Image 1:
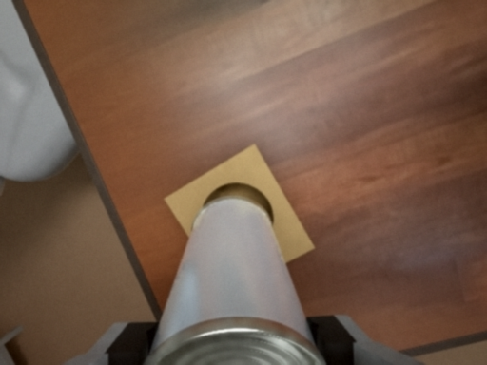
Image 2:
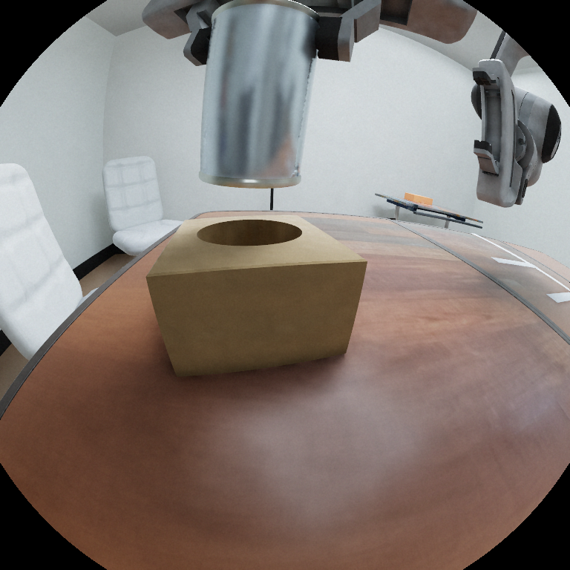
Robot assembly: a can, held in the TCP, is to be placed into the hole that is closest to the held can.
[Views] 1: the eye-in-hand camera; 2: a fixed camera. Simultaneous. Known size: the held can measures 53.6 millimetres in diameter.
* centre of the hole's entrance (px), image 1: (236, 218)
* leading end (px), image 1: (232, 232)
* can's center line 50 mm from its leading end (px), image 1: (233, 292)
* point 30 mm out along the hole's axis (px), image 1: (232, 233)
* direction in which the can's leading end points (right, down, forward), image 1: [-0.05, -0.30, 0.95]
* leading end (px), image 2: (249, 176)
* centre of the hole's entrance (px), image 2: (249, 229)
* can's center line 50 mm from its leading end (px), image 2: (258, 84)
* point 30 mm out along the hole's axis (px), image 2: (249, 175)
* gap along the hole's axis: 29.6 mm
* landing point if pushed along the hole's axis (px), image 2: (249, 229)
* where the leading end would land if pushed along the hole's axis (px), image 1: (237, 218)

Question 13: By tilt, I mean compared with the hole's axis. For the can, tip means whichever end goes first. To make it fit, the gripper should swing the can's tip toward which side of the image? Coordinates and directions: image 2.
Right

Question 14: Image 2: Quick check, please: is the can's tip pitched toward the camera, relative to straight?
No

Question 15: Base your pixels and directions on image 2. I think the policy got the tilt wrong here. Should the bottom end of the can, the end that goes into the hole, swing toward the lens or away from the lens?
toward
